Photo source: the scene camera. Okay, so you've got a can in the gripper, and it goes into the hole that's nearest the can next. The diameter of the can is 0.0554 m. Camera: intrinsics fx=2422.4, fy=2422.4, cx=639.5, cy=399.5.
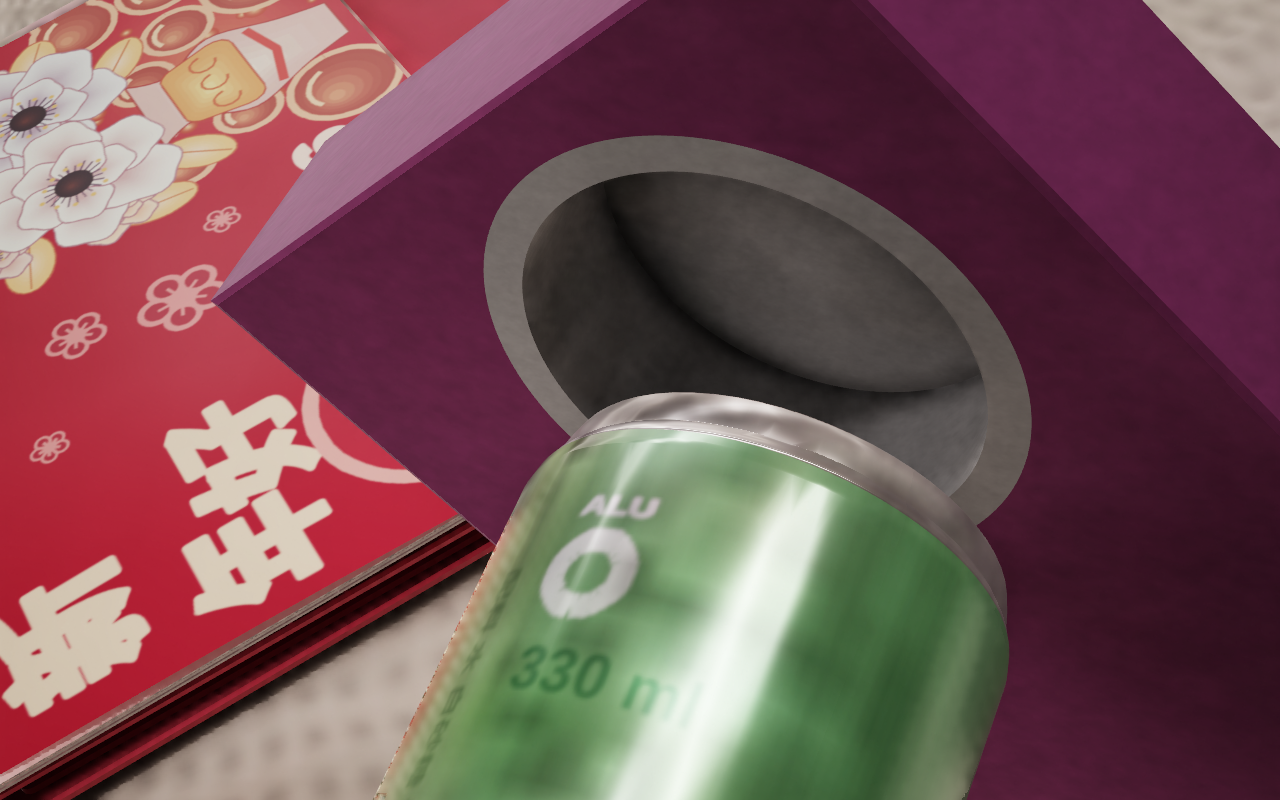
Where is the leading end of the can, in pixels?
(785, 532)

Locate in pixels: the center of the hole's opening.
(748, 361)

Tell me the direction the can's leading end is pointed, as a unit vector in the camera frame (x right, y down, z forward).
[0.36, -0.78, 0.51]

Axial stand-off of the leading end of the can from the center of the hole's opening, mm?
23 mm

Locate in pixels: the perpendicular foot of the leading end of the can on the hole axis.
(674, 506)

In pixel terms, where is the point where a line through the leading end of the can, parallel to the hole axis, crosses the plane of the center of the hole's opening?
(854, 383)

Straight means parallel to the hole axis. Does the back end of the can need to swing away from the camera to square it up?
No

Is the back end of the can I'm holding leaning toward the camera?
No.

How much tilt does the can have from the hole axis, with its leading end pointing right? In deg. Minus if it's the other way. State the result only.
-2.6

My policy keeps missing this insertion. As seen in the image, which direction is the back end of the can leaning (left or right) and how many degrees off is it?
Right, 2.6 degrees

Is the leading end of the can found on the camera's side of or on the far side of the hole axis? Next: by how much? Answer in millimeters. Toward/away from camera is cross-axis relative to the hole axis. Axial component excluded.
5 mm to the camera's side

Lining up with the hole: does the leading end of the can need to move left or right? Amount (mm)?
12 mm left

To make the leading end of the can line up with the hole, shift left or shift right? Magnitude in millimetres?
12 mm left

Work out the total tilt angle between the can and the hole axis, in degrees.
6.7
